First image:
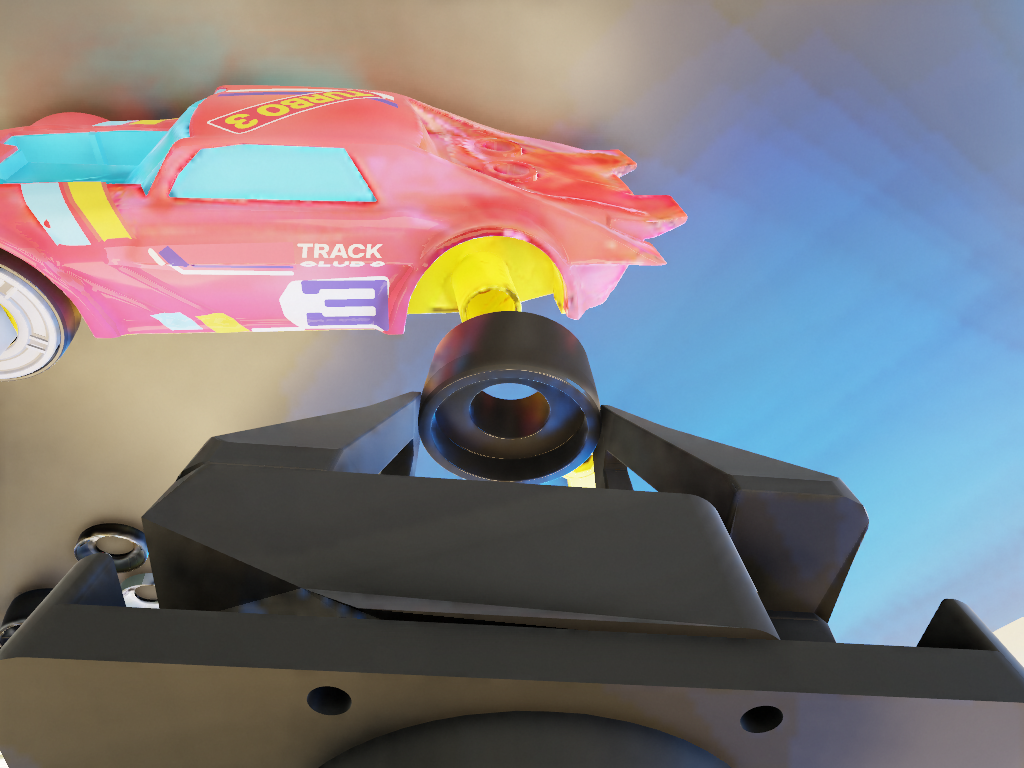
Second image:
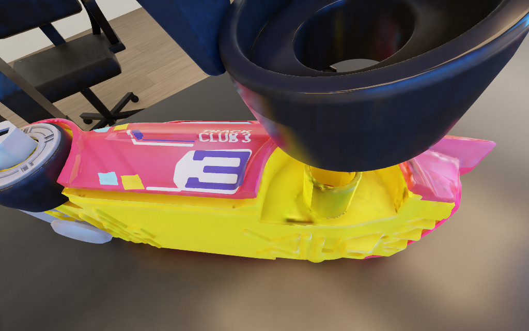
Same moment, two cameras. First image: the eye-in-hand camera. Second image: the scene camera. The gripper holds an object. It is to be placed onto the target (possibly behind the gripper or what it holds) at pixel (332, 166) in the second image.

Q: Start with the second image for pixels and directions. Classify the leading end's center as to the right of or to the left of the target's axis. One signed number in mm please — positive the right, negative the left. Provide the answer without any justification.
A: 0.1
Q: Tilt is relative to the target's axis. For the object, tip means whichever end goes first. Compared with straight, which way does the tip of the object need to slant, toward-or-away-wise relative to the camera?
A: Toward the camera
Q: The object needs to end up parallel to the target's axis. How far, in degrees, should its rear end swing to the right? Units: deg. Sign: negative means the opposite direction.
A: 9
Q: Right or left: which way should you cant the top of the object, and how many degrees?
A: Right, 9 degrees
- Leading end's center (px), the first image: (510, 372)
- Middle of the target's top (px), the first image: (491, 312)
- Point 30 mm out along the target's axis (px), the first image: (508, 368)
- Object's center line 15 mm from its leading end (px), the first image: (509, 411)
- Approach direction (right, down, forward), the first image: [-0.19, -0.62, 0.76]
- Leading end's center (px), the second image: (349, 91)
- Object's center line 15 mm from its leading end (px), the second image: (348, 32)
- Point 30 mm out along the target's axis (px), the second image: (347, 97)
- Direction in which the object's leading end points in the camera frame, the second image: [0.32, 0.47, 0.83]
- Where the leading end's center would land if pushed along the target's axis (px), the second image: (332, 166)
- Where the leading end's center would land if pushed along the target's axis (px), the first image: (491, 312)
